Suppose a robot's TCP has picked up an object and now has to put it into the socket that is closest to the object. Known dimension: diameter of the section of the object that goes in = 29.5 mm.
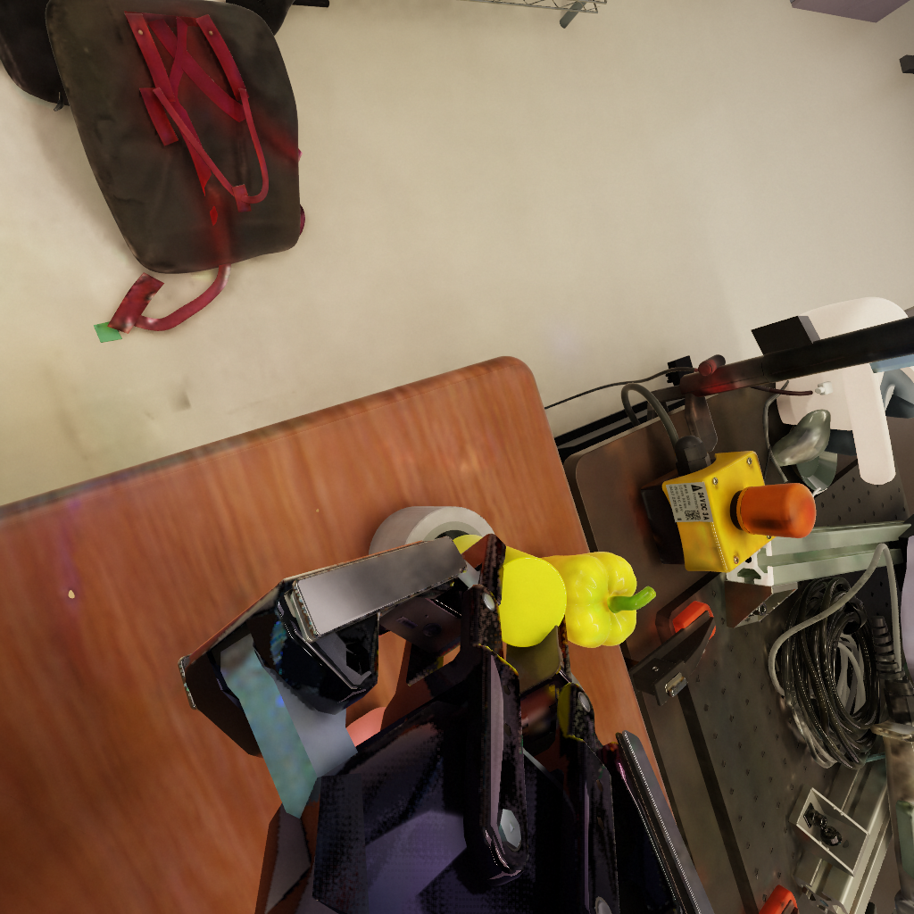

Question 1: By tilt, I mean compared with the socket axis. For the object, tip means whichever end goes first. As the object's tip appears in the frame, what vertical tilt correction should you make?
Tip tilted down
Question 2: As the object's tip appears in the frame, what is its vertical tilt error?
Tip tilted up
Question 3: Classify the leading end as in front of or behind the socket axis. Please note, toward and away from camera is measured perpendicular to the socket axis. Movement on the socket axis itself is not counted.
Behind
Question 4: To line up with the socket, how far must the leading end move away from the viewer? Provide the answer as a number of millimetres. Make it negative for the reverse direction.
-3.2
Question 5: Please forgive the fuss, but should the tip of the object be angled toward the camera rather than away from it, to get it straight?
Yes
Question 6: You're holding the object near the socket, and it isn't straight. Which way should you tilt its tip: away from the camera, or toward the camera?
toward
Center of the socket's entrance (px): (454, 564)
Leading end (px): (469, 568)
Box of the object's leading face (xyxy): [436, 534, 500, 602]
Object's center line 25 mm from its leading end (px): (490, 580)
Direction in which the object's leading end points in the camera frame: [-0.30, 0.02, 0.95]
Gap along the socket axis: 7.6 mm
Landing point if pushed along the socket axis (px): (460, 566)
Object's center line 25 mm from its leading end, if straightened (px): (502, 575)
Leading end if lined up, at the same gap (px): (463, 566)
